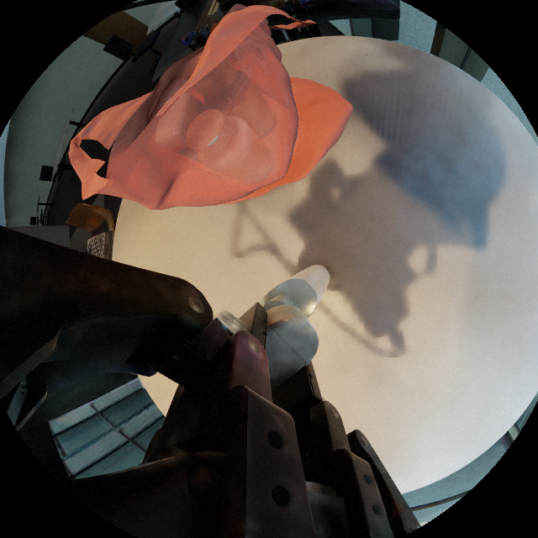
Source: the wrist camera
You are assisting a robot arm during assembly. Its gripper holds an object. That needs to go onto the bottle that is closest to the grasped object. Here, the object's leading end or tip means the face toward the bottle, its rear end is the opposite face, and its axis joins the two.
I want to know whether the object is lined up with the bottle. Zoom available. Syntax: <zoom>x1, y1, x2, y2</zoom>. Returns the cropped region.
<zoom>190, 260, 320, 390</zoom>
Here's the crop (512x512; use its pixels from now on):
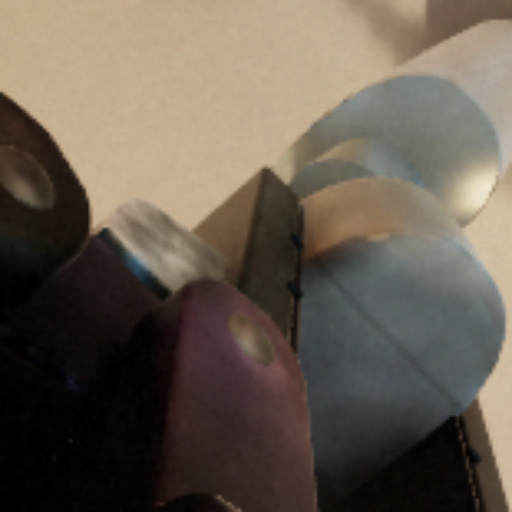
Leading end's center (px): (311, 320)
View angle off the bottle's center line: 27°
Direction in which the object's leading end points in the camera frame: [-0.03, -0.09, 1.00]
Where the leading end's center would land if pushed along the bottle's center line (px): (345, 280)
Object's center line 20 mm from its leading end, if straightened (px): (245, 394)

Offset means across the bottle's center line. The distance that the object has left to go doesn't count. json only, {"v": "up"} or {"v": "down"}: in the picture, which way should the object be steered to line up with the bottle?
{"v": "up"}

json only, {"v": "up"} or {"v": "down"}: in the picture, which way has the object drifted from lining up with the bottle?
{"v": "down"}

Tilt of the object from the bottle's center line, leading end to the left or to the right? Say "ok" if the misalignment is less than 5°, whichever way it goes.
Left
